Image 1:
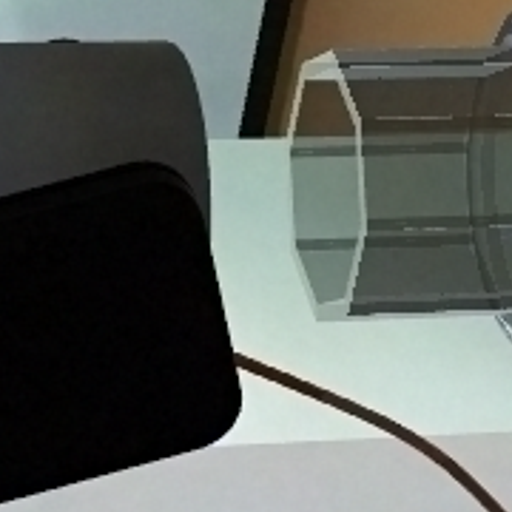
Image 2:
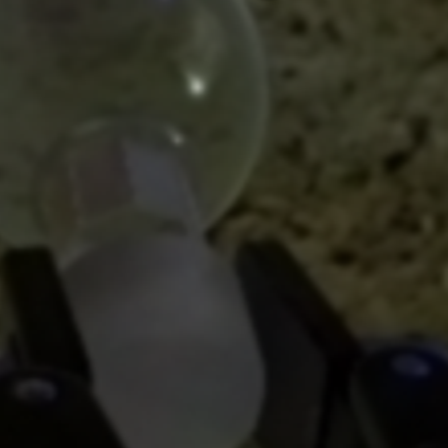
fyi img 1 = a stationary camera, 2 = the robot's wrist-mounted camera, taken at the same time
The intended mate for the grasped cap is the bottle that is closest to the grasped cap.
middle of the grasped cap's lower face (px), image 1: [169, 217]
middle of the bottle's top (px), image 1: [323, 187]
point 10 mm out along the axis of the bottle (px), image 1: [203, 190]
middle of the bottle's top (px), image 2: [133, 265]
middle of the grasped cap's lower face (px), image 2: [141, 313]
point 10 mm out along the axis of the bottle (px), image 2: [142, 310]
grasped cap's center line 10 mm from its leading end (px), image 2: [152, 364]
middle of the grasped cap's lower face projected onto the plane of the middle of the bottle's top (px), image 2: [129, 254]
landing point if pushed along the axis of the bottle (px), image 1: [324, 212]
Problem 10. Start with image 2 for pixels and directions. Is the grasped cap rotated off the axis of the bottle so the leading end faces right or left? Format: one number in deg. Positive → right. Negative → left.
-1
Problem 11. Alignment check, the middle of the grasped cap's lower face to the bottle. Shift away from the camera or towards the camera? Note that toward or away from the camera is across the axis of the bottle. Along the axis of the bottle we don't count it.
away
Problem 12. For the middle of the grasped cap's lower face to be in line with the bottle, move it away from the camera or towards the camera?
away
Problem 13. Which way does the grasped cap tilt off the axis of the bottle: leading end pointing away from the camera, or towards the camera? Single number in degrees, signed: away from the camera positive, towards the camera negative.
-1
